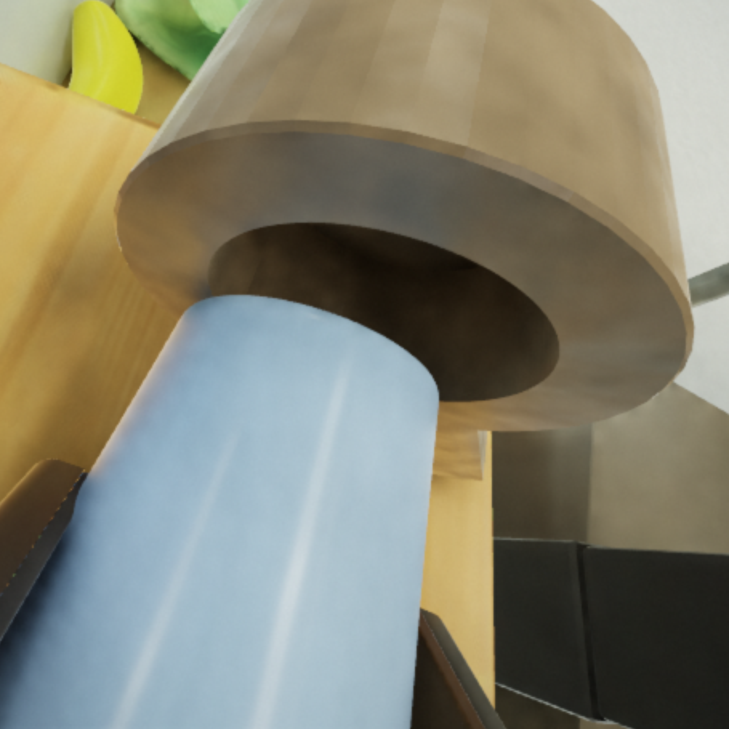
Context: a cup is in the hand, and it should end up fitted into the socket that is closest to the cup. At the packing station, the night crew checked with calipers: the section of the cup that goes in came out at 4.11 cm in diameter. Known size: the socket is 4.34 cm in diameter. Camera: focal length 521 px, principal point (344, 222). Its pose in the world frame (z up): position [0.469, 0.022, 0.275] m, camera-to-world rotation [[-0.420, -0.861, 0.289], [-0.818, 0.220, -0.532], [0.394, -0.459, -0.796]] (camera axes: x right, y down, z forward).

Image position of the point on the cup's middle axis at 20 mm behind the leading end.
(260, 509)

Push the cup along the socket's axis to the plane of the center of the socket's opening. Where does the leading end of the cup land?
(311, 352)

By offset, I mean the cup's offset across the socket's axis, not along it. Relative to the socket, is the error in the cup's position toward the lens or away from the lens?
Away from the lens

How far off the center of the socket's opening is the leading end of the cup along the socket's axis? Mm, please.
1.1 mm

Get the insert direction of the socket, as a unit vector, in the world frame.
[0.73, -0.68, 0.00]

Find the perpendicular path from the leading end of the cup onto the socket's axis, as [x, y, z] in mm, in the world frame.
[-2.0, -2.2, 14.5]

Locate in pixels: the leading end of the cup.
(309, 359)

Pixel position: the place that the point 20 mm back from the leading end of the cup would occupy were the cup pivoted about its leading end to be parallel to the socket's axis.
(261, 510)

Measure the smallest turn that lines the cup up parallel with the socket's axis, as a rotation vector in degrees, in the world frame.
[1, 1, 0]

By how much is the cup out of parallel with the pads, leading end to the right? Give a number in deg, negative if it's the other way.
-3

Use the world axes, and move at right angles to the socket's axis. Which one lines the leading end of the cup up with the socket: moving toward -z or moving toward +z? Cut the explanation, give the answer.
+z

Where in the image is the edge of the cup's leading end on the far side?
(303, 396)

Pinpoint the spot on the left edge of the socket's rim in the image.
(208, 282)

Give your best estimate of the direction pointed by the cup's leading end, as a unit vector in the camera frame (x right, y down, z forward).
[0.26, -0.78, 0.56]
